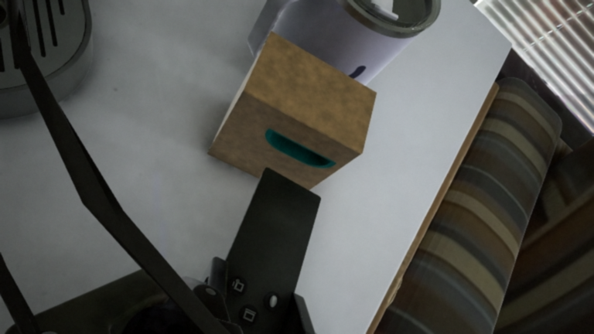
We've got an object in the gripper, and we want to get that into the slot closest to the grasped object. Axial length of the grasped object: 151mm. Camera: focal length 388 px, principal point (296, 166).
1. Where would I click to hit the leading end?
(289, 186)
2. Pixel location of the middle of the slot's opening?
(297, 151)
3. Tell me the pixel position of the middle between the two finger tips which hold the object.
(249, 293)
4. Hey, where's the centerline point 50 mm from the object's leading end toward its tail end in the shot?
(262, 261)
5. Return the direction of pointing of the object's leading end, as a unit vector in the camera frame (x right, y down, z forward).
[0.27, -0.73, 0.63]
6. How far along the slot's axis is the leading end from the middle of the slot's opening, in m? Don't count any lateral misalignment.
0.018 m
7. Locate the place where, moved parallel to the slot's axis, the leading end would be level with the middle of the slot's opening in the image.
(297, 161)
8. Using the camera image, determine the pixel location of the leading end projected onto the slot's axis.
(288, 177)
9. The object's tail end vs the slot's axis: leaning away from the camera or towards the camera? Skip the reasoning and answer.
towards
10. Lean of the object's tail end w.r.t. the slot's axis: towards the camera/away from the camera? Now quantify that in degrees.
towards, 9 deg
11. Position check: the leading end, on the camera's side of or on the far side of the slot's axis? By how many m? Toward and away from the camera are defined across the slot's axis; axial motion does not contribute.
far side, 0.011 m
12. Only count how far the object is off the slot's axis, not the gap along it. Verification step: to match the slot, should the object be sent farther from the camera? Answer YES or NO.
NO
